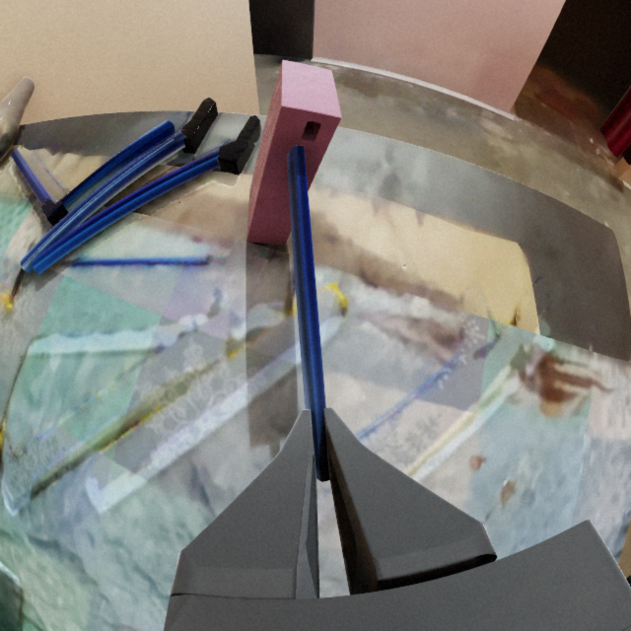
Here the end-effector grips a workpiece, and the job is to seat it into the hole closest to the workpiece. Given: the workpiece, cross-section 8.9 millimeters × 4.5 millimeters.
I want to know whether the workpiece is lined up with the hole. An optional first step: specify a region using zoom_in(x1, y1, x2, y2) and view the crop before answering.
zoom_in(210, 70, 370, 230)
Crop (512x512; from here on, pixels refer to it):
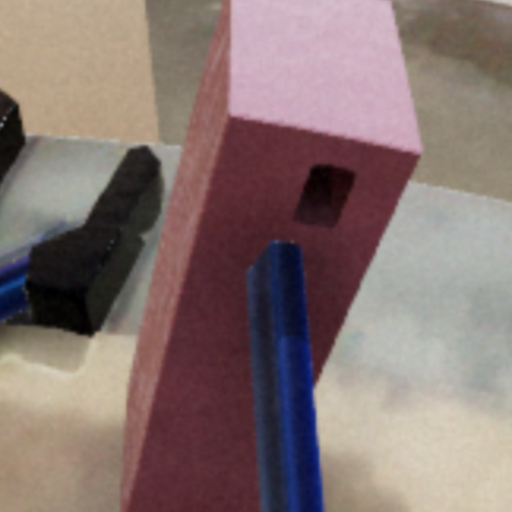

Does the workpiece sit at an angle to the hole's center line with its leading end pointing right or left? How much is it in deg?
1 degree left

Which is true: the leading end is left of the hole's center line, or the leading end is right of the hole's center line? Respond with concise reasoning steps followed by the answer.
Leading end at (273, 259), hole at (324, 196)
Gap along the axis ≈ 4.5 mm
Pushed straight in, it lands at (272, 237)
Its miss has a component of 54.0 px left
Scale that way ≈ 7.79 px/mm
Offset = 54.0 / 7.79 = 6.9 mm
Answer: left

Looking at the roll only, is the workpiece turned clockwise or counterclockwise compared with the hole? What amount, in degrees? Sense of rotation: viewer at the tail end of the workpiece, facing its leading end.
9 degrees clockwise

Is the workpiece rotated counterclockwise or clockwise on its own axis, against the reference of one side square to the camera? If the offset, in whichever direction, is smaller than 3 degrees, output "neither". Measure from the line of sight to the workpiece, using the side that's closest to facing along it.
clockwise

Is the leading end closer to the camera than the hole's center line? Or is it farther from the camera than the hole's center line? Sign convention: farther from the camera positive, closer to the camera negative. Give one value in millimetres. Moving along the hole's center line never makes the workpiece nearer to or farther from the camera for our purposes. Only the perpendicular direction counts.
6.6

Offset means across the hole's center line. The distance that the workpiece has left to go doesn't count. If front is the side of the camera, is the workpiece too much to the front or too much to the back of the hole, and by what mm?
Too much to the back, 6.6 mm.

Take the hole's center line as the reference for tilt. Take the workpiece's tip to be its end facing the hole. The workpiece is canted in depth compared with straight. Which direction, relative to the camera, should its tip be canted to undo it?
Away from the camera

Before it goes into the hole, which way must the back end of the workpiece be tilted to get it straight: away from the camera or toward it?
The back end must be tilted 14° toward the camera.
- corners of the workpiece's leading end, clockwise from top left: (271, 237), (304, 244), (275, 280), (244, 274)
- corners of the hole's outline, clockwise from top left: (313, 161), (358, 170), (334, 229), (291, 221)
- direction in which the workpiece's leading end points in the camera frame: [-0.08, -0.99, 0.10]
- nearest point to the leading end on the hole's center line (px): (326, 217)
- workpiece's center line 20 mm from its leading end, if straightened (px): (277, 369)
